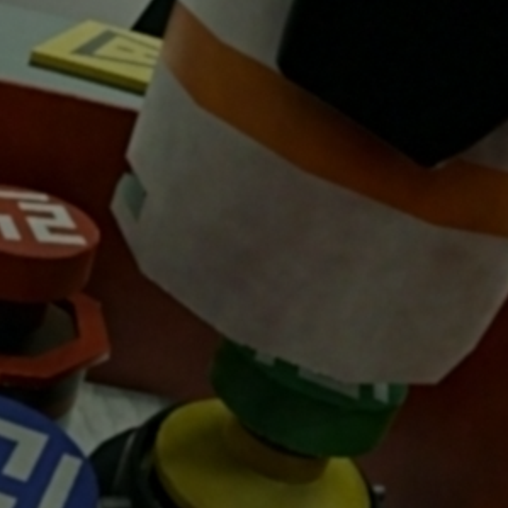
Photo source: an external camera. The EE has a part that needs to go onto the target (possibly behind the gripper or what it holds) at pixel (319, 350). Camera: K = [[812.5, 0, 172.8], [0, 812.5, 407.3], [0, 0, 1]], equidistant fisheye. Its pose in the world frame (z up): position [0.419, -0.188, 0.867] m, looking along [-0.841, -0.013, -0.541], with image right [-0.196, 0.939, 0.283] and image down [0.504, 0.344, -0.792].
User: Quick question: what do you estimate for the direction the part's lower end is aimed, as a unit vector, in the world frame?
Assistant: [-0.13, -0.04, -0.99]

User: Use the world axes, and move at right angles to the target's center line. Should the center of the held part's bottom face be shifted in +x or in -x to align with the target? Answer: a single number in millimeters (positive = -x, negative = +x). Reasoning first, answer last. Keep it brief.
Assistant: Move right ≈ 8.9 mm, along [0.11, 0.99, 0.00]
Move away from the camera ≈ -2.0 mm, along [-0.99, 0.11, 0.00]
x: 8.9 × 0.11 + -2.0 × -0.99 = 3.0 mm
=> -3.0

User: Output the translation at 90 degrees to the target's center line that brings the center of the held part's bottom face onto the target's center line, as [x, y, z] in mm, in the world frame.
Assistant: [3.0, 8.6, 0.0]

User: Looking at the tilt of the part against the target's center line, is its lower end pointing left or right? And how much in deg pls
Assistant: Left, 3°

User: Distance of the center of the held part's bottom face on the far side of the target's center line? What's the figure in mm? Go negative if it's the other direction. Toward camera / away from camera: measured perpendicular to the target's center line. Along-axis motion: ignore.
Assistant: 2.0

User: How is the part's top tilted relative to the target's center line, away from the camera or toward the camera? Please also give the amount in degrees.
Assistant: Toward, 7°

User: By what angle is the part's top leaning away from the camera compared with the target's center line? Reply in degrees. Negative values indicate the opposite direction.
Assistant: -7
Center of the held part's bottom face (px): [301, 253]
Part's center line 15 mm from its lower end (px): [337, 176]
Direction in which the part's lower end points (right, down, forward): [-0.29, 0.71, 0.65]
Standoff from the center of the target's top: 13.9 mm
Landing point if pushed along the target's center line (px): [272, 325]
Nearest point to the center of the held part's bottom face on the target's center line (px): [350, 279]
